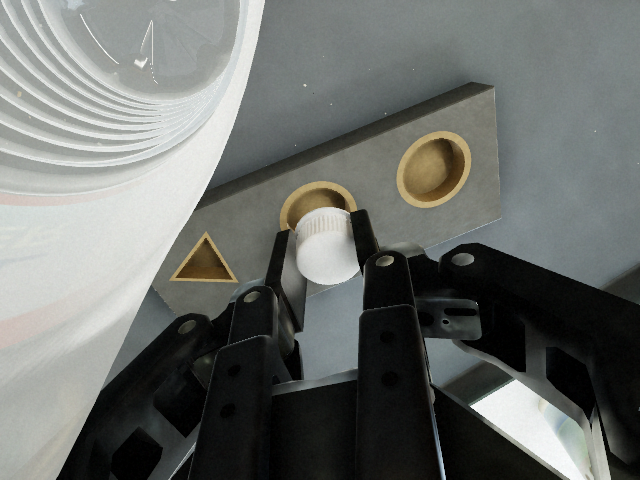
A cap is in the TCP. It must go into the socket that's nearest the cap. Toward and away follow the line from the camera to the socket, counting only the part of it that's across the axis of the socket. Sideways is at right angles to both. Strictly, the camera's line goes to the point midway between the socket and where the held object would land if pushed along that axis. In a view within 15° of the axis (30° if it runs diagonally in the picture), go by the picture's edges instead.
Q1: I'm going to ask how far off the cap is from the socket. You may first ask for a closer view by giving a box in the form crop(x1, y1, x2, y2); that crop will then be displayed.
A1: crop(260, 150, 390, 280)
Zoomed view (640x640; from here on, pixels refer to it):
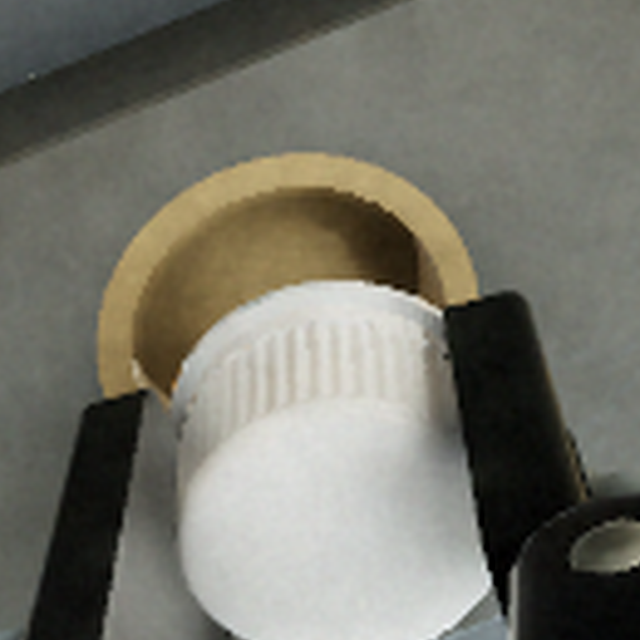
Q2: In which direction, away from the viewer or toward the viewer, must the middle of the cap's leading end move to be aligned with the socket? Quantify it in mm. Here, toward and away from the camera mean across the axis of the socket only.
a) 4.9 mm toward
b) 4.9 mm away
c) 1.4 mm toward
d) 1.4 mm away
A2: d
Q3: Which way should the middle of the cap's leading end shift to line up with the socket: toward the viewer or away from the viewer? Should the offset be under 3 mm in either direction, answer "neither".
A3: neither
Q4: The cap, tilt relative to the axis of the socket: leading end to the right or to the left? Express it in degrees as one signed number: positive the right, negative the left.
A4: 11
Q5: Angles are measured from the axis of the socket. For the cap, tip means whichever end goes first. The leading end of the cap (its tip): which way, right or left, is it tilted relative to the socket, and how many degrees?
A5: Right, 11°
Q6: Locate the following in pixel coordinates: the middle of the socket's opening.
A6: (291, 338)
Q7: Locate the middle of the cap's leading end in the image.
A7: (333, 420)
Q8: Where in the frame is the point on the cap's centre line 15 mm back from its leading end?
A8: (341, 534)
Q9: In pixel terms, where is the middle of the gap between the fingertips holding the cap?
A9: (339, 449)
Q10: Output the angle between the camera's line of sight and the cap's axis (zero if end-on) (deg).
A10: 35°
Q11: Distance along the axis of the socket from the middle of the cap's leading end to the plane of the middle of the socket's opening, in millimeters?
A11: 18.3 mm
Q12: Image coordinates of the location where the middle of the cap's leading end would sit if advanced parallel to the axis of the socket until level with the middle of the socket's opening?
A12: (290, 324)
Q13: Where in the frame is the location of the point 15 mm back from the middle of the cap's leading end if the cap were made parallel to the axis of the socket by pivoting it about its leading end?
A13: (375, 516)
